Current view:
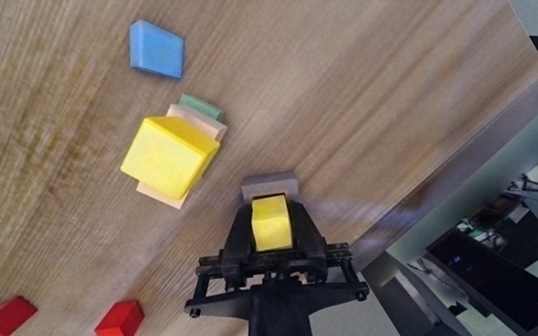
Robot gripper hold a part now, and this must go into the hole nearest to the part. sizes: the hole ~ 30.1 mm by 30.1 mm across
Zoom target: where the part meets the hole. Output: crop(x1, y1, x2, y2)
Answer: crop(230, 170, 330, 270)
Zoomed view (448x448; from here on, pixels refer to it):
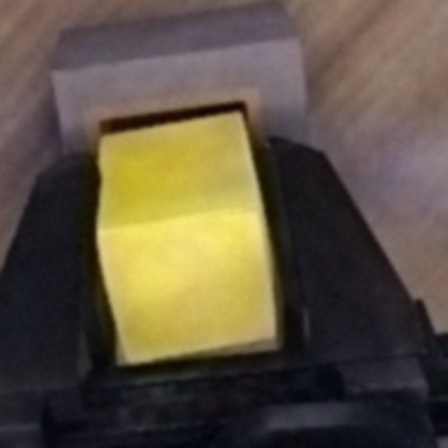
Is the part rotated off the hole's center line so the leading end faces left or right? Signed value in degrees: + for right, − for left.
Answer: 0.7
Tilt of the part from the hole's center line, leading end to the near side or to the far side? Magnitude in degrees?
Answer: near side, 4.1°
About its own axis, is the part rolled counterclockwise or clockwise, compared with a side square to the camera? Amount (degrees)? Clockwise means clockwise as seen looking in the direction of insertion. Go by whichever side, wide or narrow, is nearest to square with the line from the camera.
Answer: counterclockwise, 6.4°
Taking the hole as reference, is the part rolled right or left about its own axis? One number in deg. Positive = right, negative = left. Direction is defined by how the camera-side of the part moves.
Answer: -3.3
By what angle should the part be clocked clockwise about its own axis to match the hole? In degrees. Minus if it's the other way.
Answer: 3.3
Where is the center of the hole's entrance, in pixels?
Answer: (181, 175)
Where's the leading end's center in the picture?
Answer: (183, 181)
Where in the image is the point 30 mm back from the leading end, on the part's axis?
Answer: (191, 285)
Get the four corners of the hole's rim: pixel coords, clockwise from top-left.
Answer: (98, 120), (246, 100), (260, 227), (120, 246)
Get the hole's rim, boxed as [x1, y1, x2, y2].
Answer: [98, 100, 260, 246]
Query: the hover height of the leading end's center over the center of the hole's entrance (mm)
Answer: 1.2 mm
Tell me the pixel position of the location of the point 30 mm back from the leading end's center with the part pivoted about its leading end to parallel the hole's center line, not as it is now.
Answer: (192, 275)
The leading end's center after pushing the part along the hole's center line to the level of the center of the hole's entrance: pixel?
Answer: (182, 178)
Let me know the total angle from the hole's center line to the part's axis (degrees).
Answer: 4.1°
